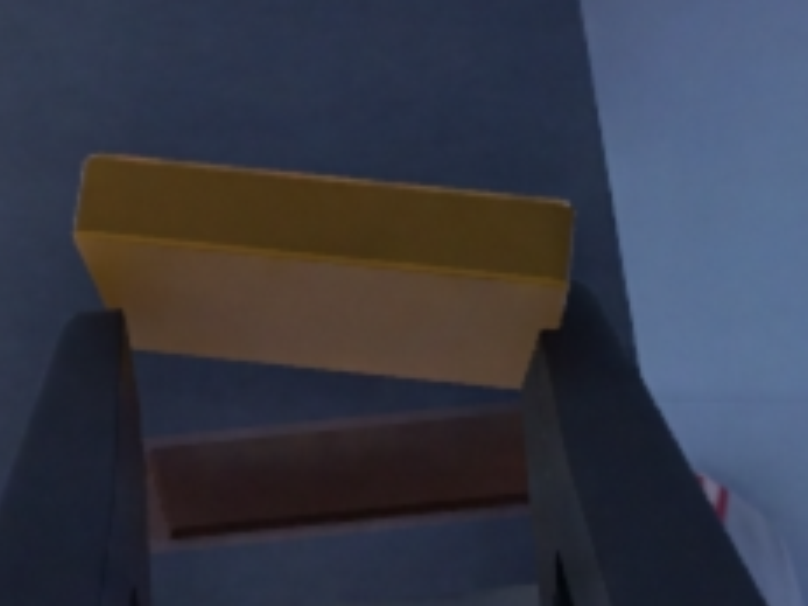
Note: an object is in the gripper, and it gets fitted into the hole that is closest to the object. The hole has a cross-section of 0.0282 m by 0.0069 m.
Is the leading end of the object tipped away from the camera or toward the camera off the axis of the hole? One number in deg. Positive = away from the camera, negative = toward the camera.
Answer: 12
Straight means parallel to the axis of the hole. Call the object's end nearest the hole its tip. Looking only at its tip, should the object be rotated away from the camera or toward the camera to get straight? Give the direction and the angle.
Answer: Toward the camera, 12°
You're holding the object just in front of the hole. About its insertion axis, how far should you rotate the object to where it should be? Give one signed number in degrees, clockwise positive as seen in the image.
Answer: -12°
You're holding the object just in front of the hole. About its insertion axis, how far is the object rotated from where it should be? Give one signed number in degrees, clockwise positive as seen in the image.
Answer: +12°
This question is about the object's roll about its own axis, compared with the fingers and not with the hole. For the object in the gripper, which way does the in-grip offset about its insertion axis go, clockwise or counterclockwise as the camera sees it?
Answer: clockwise
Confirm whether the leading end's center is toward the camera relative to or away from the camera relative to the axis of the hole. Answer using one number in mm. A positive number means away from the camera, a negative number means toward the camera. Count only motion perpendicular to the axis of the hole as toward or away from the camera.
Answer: -0.4
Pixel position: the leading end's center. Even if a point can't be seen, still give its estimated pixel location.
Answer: (337, 333)
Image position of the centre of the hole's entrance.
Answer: (351, 474)
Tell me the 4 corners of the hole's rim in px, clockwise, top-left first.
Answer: (147, 448), (545, 408), (558, 500), (152, 541)
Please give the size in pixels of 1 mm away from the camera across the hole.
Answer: 13.5
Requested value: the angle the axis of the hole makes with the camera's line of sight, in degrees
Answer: 22°
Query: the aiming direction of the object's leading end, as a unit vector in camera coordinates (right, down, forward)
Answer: [0.01, 0.32, 0.95]
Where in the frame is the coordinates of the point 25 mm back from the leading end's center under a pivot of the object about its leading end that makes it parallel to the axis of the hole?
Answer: (318, 133)
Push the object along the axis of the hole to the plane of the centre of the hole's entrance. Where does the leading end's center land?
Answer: (352, 480)
